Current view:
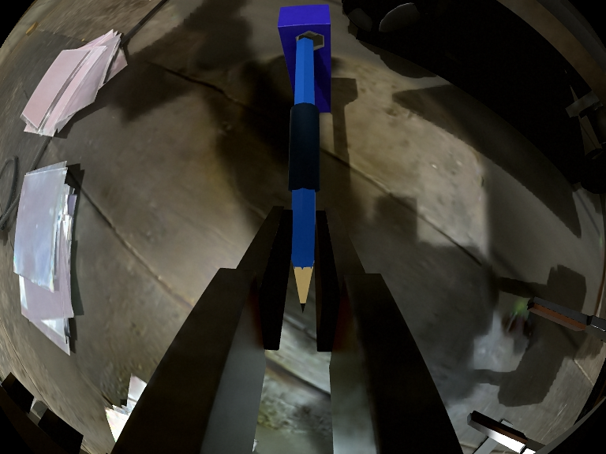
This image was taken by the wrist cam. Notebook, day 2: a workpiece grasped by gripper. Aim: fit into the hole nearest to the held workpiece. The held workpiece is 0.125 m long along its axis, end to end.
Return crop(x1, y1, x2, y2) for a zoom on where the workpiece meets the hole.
crop(250, 10, 350, 110)
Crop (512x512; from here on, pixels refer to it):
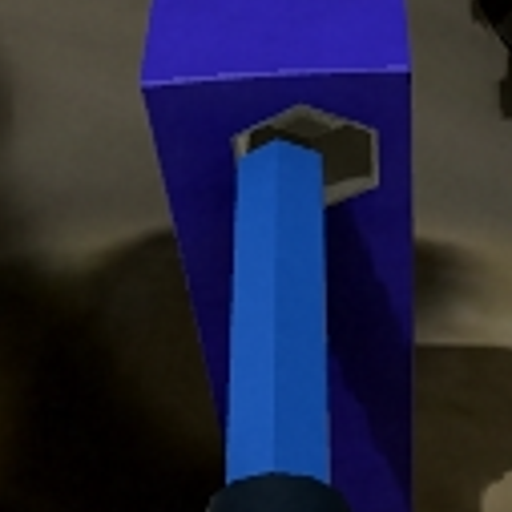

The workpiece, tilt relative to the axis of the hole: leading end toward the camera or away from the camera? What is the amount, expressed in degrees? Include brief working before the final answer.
Leading end at (281, 172)
30 mm back along its center line: (279, 380)
If it were straight, that would be at (276, 381)
The difference has a component of 1.6 px toward the camera
At about 7.05 px/mm, that's 1.6 / 7.05 = 0.2 mm
Its rear end leans asin(0.2 / 30) = 0° that way
Final answer: 0°

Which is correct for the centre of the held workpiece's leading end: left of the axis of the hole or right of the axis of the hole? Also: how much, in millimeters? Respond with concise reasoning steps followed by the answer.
Leading end at (281, 172), hole at (306, 160)
Gap along the axis ≈ 1.4 mm
Pushed straight in, it lands at (281, 164)
Its miss has a component of 25.0 px left
Scale that way ≈ 10.02 px/mm
Offset = 25.0 / 10.02 = 2.5 mm
Final answer: 2.5 mm left

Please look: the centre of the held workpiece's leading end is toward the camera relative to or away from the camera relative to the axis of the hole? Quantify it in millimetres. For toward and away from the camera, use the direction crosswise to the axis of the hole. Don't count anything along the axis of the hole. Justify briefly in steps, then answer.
Leading end at (281, 172), hole at (306, 160)
Gap along the axis ≈ 1.4 mm
Pushed straight in, it lands at (281, 164)
Its miss has a component of 4.5 px away from the camera
Scale that way ≈ 7.02 px/mm
Offset = 4.5 / 7.02 = 0.6 mm
Final answer: 0.6 mm away
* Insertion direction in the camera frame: [0.02, -0.99, 0.12]
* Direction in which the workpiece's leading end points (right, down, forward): [0.01, -0.99, 0.13]
